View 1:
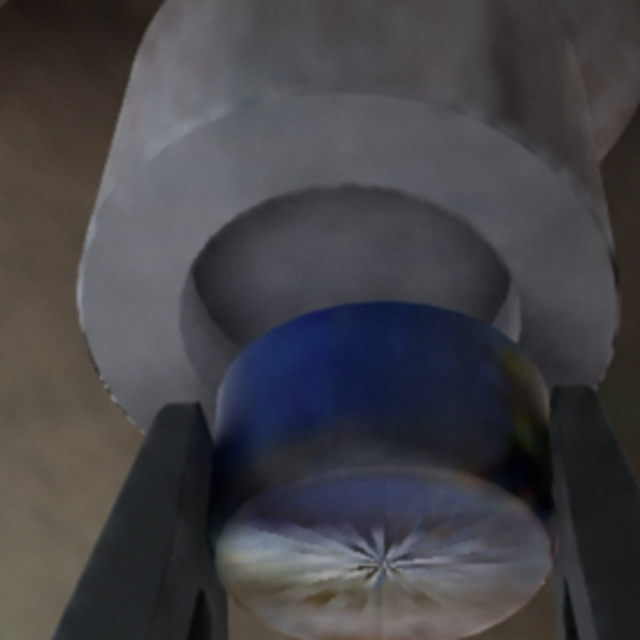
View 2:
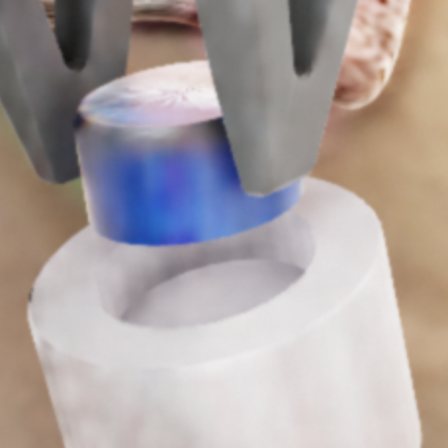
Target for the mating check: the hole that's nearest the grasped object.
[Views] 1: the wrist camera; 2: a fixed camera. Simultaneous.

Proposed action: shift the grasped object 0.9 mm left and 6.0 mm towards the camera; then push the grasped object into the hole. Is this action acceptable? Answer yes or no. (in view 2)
No. Tilt the grasped object's back end 4.3° left and 6.8° towards the camera, pivoting on its leading end. Then make that move, and guide it straight in.
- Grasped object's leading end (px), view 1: x=382, y=416
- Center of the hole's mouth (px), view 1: x=349, y=327
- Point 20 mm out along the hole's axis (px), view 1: x=343, y=481
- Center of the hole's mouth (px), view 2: x=205, y=262
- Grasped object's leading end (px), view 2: x=197, y=201
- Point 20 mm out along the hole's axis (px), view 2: x=174, y=134
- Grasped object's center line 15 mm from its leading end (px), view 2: x=181, y=99
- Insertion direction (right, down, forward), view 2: [0.16, 0.91, 0.38]
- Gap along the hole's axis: 6.3 mm
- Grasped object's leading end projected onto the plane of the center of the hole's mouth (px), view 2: x=206, y=239
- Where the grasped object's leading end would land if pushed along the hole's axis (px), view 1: x=383, y=370
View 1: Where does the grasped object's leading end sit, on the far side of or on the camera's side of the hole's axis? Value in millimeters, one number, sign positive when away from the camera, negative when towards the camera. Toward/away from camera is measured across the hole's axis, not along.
5.1
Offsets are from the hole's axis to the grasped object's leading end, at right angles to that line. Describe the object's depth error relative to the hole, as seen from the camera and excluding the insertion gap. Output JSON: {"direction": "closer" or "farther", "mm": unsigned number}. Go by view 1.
{"direction": "farther", "mm": 5.1}
